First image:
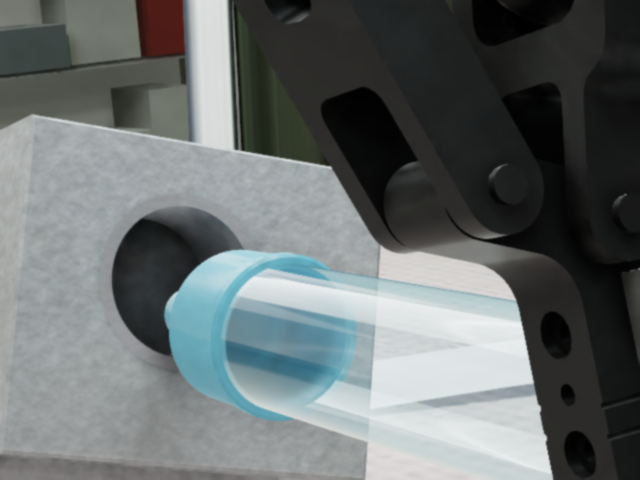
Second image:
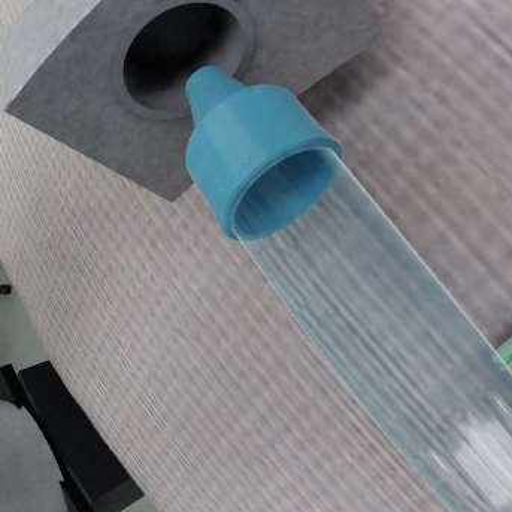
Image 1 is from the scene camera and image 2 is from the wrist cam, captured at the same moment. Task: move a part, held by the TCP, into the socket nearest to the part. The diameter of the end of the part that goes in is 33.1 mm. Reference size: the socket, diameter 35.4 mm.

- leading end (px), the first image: [185, 313]
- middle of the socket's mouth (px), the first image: [183, 281]
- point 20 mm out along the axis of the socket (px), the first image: [219, 274]
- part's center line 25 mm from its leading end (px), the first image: [235, 325]
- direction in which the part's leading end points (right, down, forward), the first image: [-0.51, -0.07, 0.86]
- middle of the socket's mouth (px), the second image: [184, 59]
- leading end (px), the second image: [202, 80]
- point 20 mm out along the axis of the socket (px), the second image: [203, 97]
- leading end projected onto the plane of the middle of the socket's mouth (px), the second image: [199, 74]
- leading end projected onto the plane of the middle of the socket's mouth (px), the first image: [179, 314]

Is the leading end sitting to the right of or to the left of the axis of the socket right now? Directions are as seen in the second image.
right

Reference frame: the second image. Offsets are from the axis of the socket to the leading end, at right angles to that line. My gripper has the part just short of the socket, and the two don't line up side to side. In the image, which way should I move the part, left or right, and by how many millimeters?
Left, 1.7 mm

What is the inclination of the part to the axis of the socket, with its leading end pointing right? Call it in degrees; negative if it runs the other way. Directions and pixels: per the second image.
-6

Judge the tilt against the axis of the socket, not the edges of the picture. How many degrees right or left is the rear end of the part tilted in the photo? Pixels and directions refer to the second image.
6° right.

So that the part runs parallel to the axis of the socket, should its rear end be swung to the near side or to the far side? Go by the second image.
near side

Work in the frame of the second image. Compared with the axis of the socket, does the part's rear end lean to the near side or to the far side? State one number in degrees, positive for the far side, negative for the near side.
+8

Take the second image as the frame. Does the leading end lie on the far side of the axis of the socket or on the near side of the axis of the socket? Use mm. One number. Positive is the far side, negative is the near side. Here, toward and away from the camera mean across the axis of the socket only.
+7.5

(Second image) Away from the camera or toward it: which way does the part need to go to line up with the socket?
toward
